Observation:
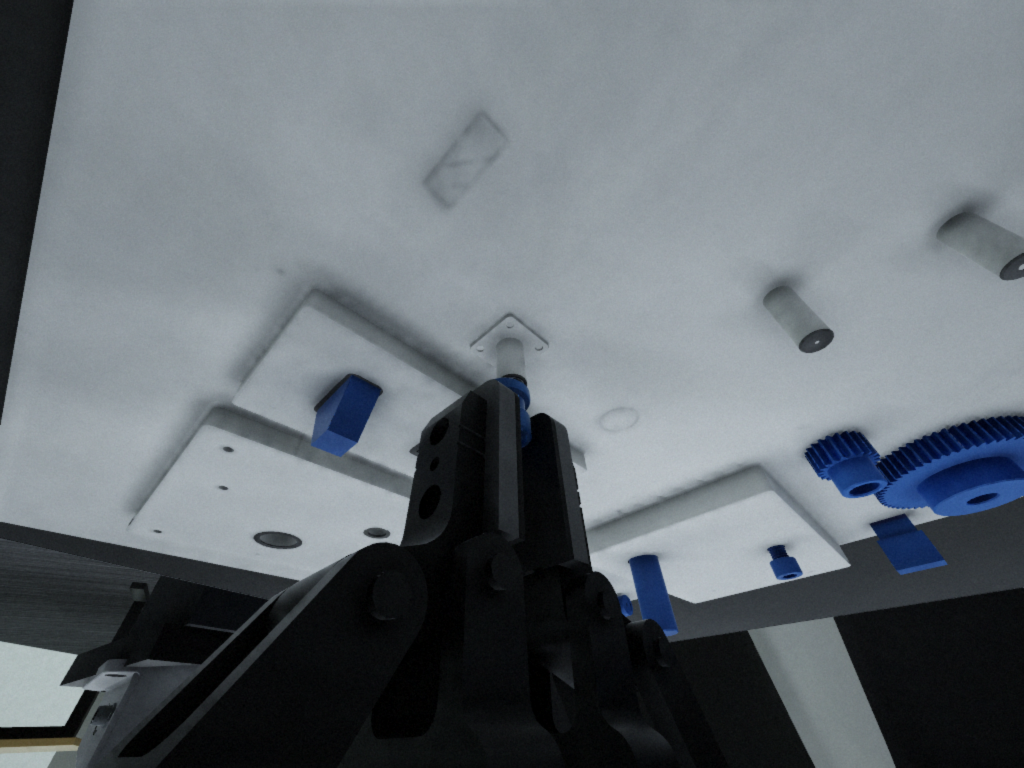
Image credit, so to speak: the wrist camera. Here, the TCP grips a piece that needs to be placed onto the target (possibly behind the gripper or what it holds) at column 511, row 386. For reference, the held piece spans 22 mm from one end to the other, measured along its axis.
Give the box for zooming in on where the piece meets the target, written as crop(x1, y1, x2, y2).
crop(460, 350, 560, 450)
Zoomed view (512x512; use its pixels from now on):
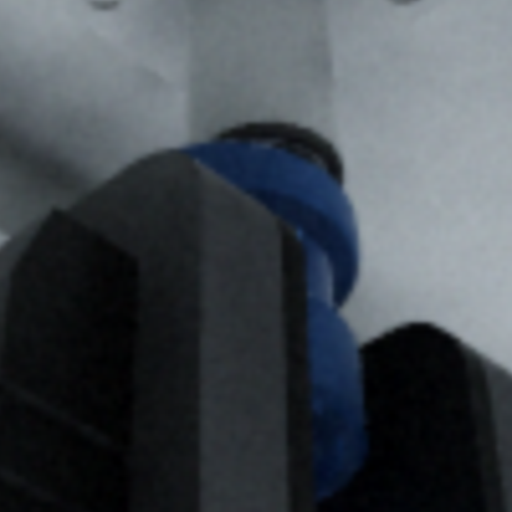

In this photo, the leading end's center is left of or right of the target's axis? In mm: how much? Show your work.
Leading end at [224, 226], target at [265, 184]
Gap along the axis ≈ 0.4 mm
Pushed straight on, it lands at [223, 221]
Its miss has a component of 43.5 px left
Scale that way ≈ 18.64 px/mm
Offset = 43.5 / 18.64 = 2.3 mm
=> left, 2.3 mm

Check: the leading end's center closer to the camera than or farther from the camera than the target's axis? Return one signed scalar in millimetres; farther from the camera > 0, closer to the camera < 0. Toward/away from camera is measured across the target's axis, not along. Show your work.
Leading end at [224, 226], target at [265, 184]
Gap along the axis ≈ 0.4 mm
Pushed straight on, it lands at [223, 221]
Its miss has a component of 34.4 px farther from the camera
Scale that way ≈ 12.56 px/mm
Offset = 34.4 / 12.56 = 2.7 mm
=> +2.7
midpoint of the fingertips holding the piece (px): [223, 463]
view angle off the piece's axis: 48 deg
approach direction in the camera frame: [-0.04, -0.73, 0.68]
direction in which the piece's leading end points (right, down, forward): [-0.03, -0.73, 0.68]
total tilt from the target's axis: 0 deg
